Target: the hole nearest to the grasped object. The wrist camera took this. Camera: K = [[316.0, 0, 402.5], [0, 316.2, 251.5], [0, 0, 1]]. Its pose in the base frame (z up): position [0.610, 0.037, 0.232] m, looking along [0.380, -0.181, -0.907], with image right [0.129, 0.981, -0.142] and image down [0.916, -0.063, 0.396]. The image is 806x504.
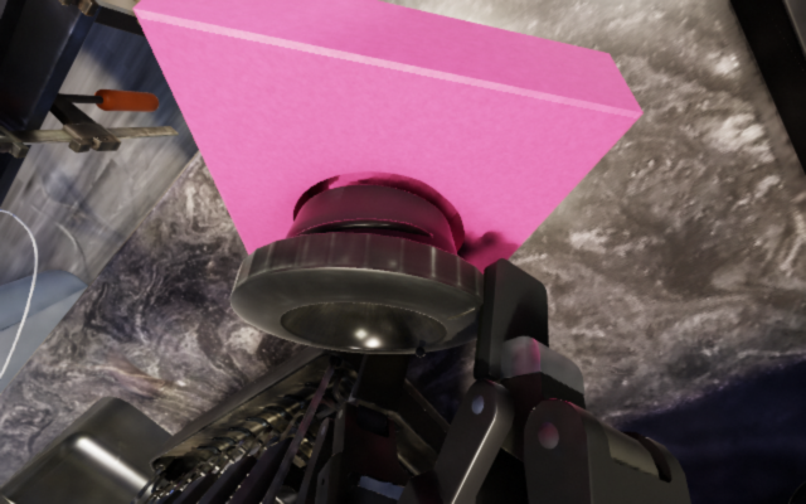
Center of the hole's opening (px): x=380, y=234
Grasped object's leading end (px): x=374, y=234
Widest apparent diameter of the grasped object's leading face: 154 px
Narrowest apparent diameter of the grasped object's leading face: 84 px
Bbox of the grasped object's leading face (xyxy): [297, 183, 450, 268]
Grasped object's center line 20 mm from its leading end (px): x=370, y=276
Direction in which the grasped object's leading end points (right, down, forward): [0.04, -0.87, 0.50]
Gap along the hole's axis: 1.5 mm
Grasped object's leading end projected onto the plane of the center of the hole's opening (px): x=375, y=231
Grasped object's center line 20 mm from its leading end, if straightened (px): x=370, y=275

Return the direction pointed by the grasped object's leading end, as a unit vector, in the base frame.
[-0.60, 0.00, -0.80]

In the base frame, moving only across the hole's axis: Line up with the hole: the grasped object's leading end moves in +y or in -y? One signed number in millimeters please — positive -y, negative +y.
-1.8

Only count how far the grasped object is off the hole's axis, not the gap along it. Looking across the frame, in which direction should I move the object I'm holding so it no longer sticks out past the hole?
To the right.

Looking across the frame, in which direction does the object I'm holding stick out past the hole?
To the left.

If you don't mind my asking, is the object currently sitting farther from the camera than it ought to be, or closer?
closer

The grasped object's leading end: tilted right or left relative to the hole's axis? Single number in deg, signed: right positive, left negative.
0

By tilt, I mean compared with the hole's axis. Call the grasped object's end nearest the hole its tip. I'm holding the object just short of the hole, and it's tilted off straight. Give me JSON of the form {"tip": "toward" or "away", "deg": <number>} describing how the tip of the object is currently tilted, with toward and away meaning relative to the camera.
{"tip": "toward", "deg": 2}

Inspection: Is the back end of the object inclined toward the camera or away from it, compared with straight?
The back end is inclined 2° away from the camera.
